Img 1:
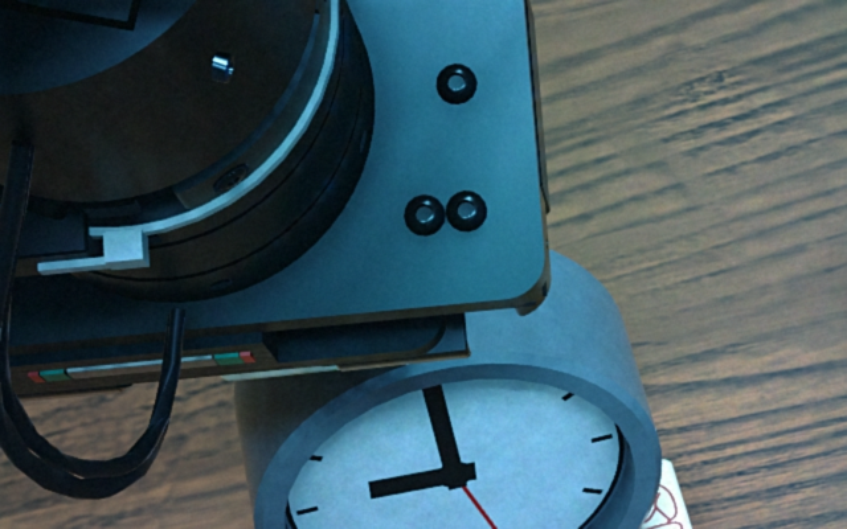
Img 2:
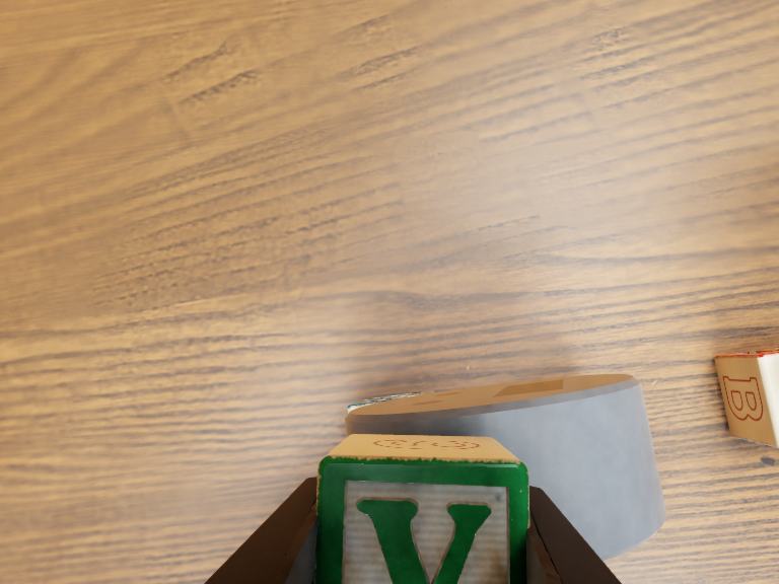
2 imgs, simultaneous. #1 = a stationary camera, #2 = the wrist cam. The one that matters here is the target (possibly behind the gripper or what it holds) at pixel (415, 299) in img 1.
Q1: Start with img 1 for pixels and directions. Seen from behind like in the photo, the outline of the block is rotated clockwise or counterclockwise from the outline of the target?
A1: clockwise
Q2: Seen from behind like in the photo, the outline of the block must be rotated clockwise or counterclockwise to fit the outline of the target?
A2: counterclockwise
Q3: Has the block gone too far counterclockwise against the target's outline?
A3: No
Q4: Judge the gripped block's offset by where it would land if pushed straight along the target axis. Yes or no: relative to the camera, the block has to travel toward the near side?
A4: No
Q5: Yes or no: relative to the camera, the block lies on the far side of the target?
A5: No
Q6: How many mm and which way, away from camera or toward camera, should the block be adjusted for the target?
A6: 1.3 mm away from the camera.
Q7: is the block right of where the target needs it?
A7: no
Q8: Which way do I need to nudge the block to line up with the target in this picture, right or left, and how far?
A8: Right, 19.9 mm
